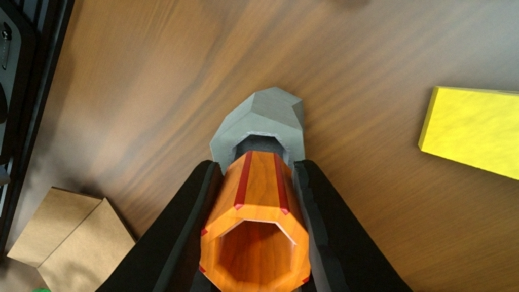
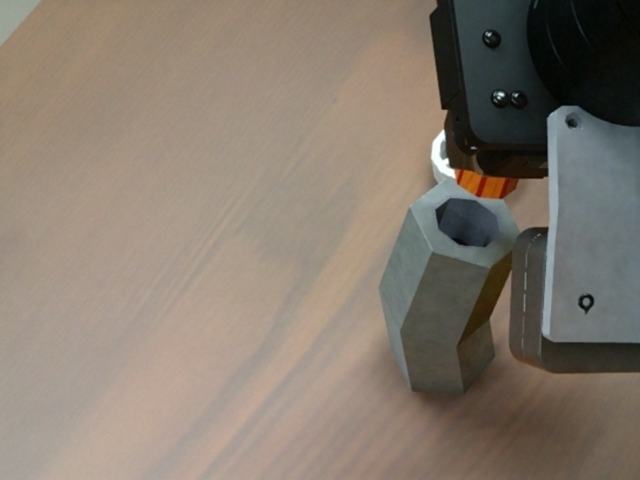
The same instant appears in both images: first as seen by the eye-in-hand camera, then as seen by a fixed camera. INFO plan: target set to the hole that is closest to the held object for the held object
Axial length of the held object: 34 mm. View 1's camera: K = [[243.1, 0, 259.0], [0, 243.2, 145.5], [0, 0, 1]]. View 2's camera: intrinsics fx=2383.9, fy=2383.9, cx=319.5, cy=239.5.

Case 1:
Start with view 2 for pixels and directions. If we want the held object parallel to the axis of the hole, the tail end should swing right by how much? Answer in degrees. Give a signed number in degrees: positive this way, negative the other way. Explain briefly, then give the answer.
Leading end at (483, 179)
10 mm back along its center line: (491, 156)
If it were straight, that would be at (492, 159)
The difference has a component of 1.5 px left
At about 2.94 px/mm, that's 1.5 / 2.94 = 0.5 mm
Its tail end leans asin(0.5 / 10) = 3° that way, so its leading end points right
So: 3
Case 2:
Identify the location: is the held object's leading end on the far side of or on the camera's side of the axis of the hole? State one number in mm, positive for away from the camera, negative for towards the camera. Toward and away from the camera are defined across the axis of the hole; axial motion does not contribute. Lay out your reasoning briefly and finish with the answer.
View 2: leading end at (483, 179), hole at (467, 222)
View 1: leading end at (259, 182), hole at (259, 161)
Let g be the gap along the axis, d the offset away from view 2's camera, and s the offset to the right in view 2
s ≈ -0.5 mm
In view 2 it looks 15.8 mm out along the axis: 0.73 g + 0.69 d = 15.8
In view 1 it looks 6.7 mm out along the axis: 0.42 g - 0.81 d + 0.41 s = 6.7
Solving: g = 19.9 mm, d = 1.8 mm
So: 1.8
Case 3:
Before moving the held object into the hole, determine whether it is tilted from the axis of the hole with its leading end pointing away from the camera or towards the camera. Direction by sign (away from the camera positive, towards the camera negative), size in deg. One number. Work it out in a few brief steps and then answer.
Leading end at (483, 179)
10 mm back along its center line: (491, 156)
If it were straight, that would be at (492, 159)
The difference has a component of 1.9 px away from the camera
At about 1.96 px/mm, that's 1.9 / 1.96 = 1.0 mm
Its tail end leans asin(1.0 / 10) = 6° that way, so its leading end points towards the camera
So: -6
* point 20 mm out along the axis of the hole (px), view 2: (483, 183)
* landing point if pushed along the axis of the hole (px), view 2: (467, 218)
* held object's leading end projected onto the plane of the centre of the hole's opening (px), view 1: (260, 157)
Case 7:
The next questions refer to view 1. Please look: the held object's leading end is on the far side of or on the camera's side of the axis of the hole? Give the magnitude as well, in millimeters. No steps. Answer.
camera's side, 1.9 mm
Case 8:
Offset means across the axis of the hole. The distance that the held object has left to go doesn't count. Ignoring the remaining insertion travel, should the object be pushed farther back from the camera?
Yes.
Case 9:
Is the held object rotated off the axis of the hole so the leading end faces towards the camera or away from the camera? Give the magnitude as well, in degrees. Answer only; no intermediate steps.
away, 6°
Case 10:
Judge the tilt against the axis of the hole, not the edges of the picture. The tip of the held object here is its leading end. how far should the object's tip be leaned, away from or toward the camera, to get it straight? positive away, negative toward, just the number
-6°
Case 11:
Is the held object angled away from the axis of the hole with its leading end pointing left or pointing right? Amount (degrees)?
0°
